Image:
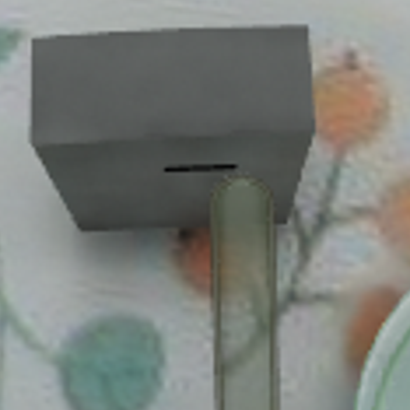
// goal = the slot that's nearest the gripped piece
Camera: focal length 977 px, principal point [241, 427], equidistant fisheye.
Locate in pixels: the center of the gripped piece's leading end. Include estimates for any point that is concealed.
[240, 175]

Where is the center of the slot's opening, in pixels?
[200, 168]

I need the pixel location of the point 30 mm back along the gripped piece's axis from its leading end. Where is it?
[246, 356]

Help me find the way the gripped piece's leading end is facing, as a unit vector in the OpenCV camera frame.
[-0.03, -1.00, 0.02]

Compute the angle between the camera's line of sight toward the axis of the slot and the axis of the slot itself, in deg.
72°

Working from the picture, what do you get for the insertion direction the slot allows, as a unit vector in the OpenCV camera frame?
[-0.04, -1.00, 0.04]

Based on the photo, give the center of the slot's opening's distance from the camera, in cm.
15.8 cm

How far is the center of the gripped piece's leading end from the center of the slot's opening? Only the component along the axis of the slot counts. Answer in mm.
0.0 mm

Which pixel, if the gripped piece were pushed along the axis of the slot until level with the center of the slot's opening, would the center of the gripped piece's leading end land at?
[240, 174]

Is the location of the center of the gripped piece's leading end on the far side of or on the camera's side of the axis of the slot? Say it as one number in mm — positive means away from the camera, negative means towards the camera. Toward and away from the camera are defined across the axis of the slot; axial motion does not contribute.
+4.5

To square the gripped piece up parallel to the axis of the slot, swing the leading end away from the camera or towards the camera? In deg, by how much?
away, 1°

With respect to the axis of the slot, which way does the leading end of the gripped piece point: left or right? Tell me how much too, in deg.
right, 1°
